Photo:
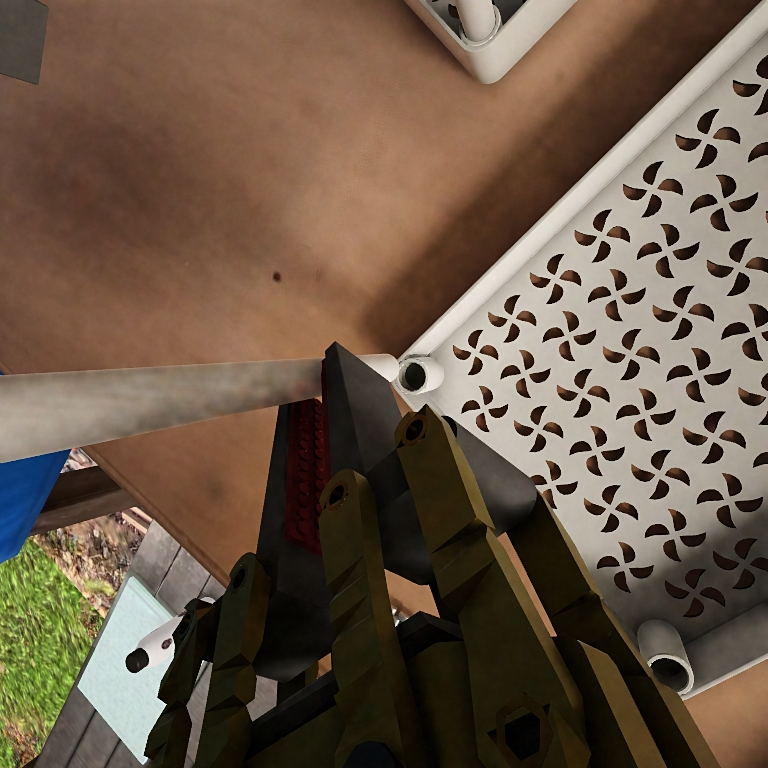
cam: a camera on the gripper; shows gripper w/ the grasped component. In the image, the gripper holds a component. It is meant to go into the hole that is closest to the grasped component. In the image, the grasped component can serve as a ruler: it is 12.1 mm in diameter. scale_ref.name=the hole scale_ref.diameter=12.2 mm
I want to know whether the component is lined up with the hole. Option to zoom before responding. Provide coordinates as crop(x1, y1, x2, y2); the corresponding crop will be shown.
crop(330, 300, 440, 410)
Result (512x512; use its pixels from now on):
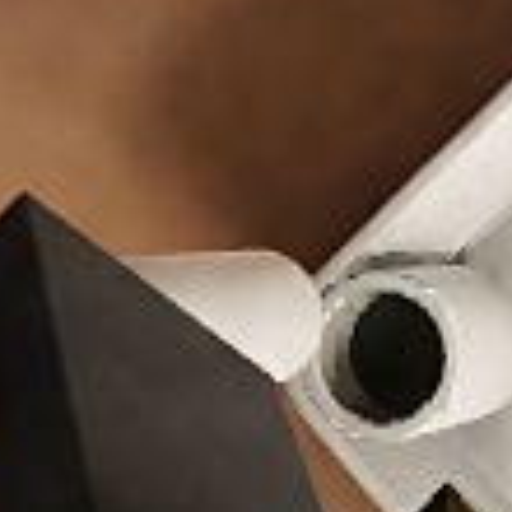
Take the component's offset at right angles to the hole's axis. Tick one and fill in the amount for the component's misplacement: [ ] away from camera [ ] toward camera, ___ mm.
Away from camera, 7.3 mm
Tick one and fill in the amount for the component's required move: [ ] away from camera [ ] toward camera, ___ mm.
Toward camera, 7.3 mm
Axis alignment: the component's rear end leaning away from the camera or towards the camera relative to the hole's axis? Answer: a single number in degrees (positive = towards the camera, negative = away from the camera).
0.2
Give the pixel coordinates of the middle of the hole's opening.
(379, 356)
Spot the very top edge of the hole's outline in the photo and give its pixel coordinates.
(370, 290)
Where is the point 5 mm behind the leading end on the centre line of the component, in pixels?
(238, 320)
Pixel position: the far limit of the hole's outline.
(317, 364)
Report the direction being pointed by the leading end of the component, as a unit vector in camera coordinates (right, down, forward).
[0.37, -0.08, 0.92]
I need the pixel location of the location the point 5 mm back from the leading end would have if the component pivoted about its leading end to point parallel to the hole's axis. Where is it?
(238, 319)
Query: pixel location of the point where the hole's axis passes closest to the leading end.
(341, 362)
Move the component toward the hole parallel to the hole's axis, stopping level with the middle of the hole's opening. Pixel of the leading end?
(300, 313)
